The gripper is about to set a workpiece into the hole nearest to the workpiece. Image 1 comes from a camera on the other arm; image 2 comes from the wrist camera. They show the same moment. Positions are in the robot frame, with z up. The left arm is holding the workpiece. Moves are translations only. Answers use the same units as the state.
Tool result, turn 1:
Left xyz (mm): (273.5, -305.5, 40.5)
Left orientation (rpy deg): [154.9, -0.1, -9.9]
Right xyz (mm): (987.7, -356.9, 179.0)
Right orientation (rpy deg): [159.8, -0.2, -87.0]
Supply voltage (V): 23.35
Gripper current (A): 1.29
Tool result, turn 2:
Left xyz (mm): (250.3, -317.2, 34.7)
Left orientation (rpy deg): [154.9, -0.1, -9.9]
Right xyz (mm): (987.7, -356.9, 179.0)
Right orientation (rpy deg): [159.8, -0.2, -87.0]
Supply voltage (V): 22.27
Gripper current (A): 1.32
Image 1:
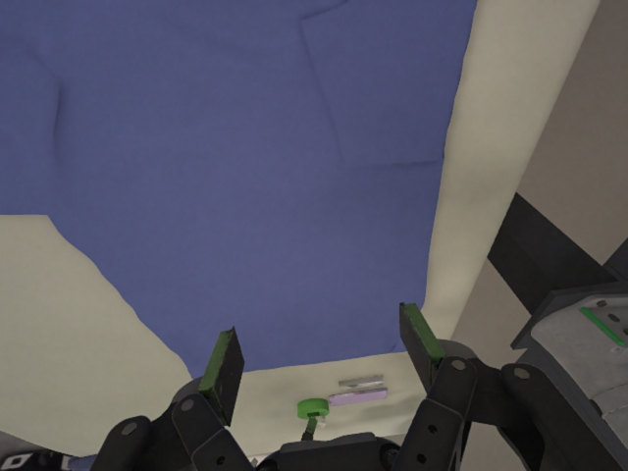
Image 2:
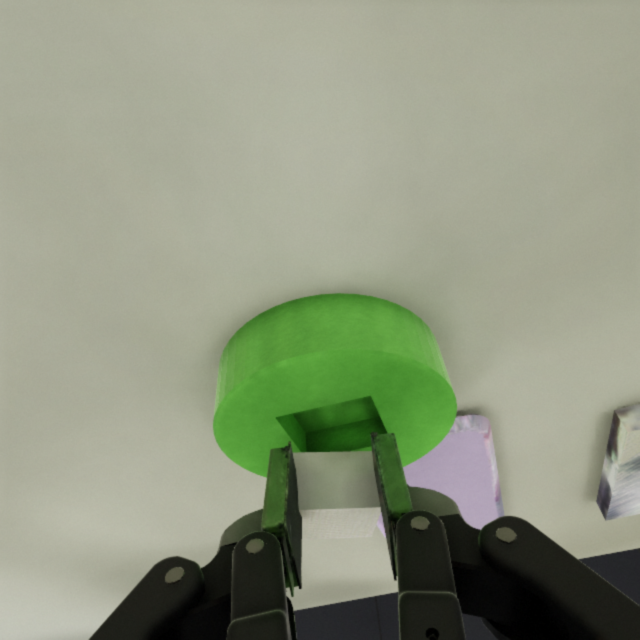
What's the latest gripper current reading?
1.32 A
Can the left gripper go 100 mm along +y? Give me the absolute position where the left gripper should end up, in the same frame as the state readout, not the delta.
(250.3, -217.2, 34.7)
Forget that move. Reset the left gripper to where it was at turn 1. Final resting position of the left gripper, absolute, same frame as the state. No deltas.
(273.5, -305.5, 40.5)
